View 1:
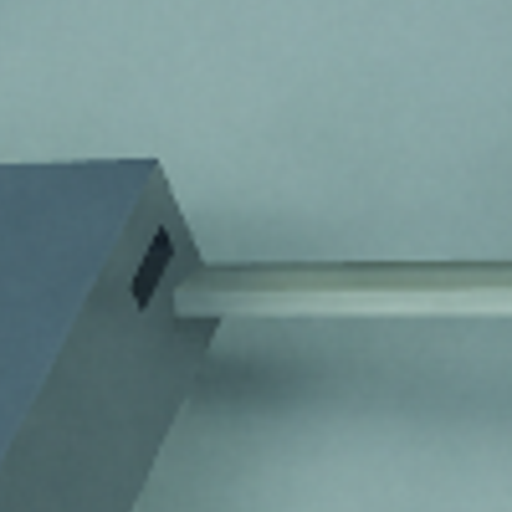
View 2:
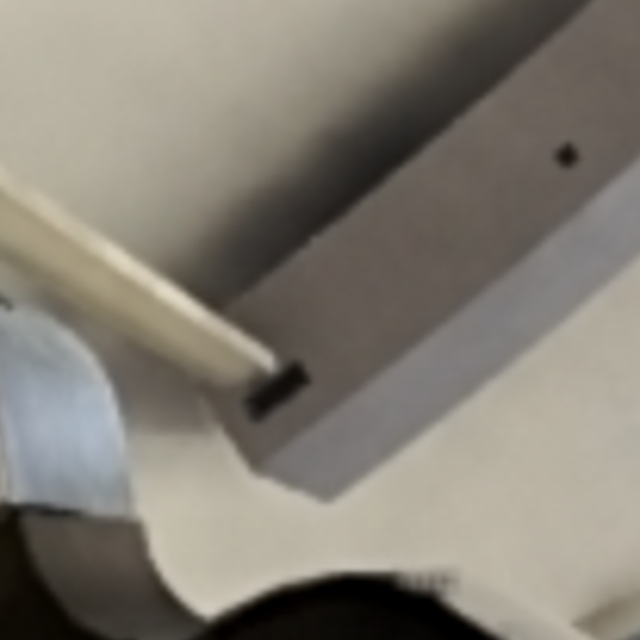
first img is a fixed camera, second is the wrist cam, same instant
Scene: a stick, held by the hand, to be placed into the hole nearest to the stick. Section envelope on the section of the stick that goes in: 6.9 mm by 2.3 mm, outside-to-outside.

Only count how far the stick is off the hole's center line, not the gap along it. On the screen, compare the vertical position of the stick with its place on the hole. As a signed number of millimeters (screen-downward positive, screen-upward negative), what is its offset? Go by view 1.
+1.8 mm
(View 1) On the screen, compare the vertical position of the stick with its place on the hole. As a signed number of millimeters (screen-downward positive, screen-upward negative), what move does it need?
-1.8 mm
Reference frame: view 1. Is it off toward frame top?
No
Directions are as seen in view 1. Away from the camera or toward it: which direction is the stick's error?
Away from the camera.
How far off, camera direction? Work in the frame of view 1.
3.4 mm too far from the camera.
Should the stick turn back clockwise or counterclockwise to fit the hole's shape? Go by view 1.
counterclockwise
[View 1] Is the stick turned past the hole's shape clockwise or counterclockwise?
clockwise
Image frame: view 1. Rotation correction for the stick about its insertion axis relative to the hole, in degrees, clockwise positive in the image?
-21
